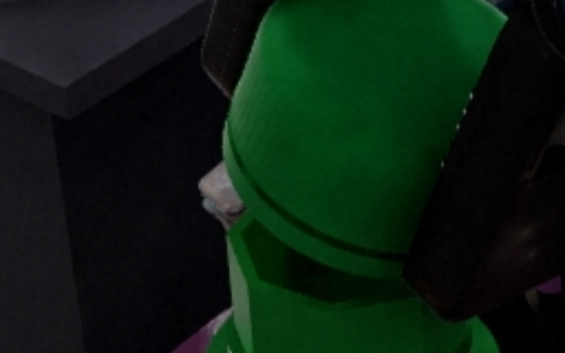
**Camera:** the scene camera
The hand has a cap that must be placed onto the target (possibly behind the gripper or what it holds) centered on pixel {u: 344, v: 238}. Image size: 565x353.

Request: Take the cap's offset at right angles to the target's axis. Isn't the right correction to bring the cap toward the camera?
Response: Yes
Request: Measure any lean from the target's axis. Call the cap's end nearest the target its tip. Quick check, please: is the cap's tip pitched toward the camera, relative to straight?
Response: No
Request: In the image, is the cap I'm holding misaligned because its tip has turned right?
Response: No
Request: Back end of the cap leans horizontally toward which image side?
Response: Right
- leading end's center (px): (362, 168)
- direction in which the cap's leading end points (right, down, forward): [-0.14, 0.69, 0.71]
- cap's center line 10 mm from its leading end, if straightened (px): (359, 86)
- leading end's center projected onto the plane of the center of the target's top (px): (365, 223)
